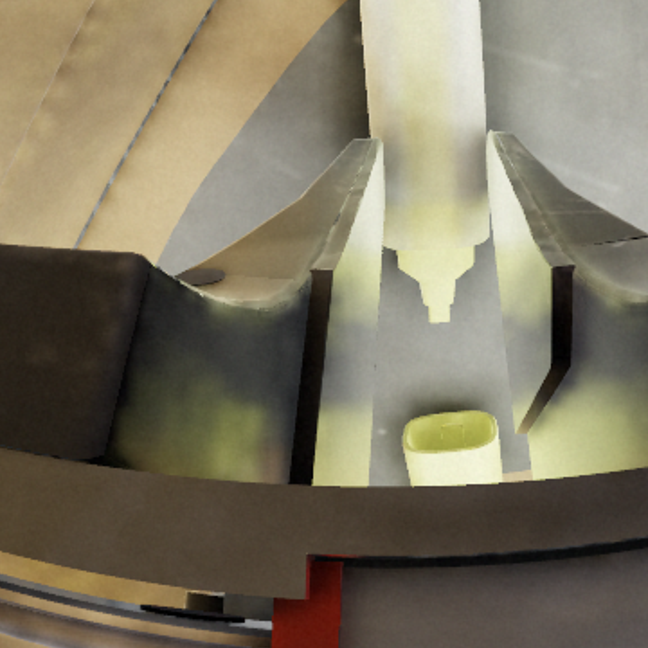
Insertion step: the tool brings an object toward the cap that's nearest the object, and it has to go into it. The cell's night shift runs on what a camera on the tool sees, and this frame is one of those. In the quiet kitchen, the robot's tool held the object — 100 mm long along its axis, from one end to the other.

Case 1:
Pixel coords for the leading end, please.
(439,320)

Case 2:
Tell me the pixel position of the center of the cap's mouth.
(449,431)

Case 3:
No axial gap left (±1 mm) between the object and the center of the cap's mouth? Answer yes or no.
No

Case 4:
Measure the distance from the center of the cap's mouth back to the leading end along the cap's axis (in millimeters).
34.8 mm

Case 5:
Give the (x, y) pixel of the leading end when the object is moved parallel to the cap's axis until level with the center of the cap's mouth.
(456,431)

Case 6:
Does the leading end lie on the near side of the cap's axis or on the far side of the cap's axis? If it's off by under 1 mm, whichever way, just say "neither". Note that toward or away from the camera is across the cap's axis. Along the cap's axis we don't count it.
neither

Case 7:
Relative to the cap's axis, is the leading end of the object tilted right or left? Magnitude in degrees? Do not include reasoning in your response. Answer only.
Left, 4°
